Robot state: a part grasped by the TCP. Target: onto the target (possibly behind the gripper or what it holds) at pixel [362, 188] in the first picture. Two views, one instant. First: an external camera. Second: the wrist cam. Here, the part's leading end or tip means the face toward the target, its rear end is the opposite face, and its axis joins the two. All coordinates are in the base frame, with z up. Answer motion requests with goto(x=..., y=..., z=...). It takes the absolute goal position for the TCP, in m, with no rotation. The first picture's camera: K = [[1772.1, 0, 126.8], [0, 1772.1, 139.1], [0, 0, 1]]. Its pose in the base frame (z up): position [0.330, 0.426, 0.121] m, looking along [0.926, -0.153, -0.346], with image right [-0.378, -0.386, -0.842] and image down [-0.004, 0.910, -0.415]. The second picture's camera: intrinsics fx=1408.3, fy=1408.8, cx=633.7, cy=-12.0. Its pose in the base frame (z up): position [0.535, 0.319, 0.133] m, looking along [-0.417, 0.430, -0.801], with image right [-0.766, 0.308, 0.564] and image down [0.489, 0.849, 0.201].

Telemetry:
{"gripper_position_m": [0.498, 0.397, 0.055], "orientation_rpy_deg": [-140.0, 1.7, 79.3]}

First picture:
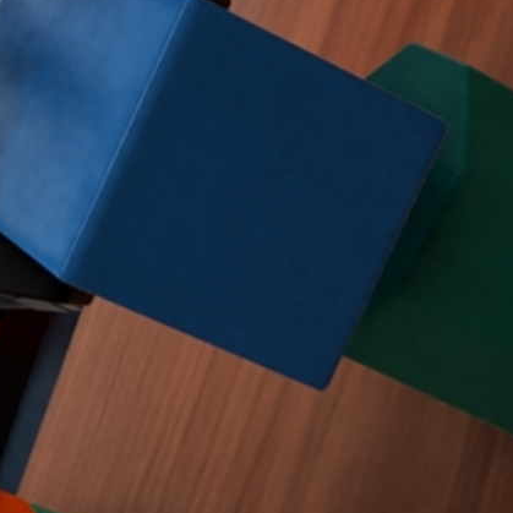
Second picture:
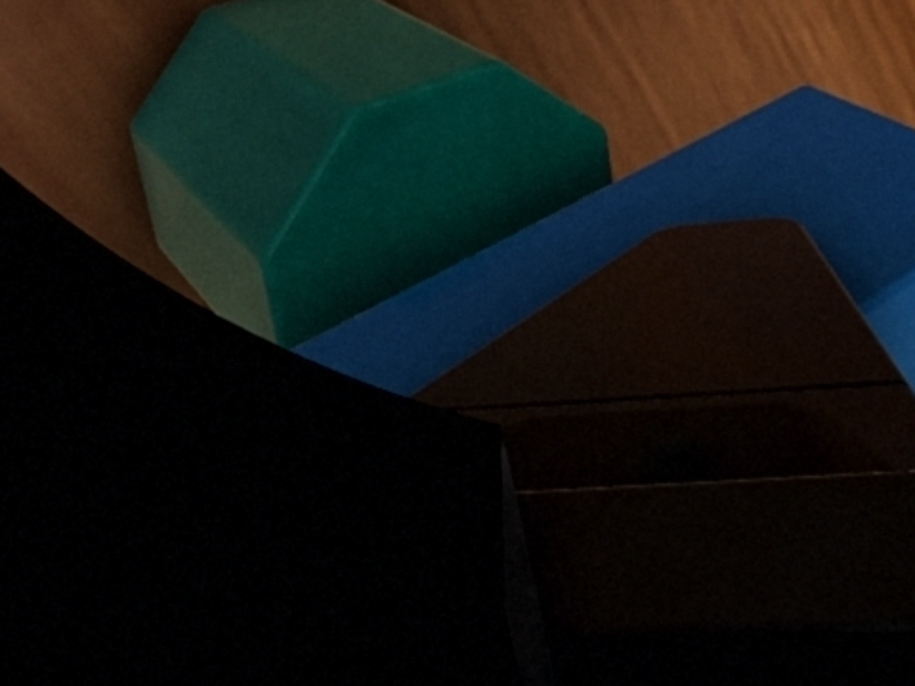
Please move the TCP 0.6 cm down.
goto(x=0.498, y=0.397, z=0.049)
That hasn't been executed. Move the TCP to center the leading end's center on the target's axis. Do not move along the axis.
goto(x=0.501, y=0.390, z=0.055)
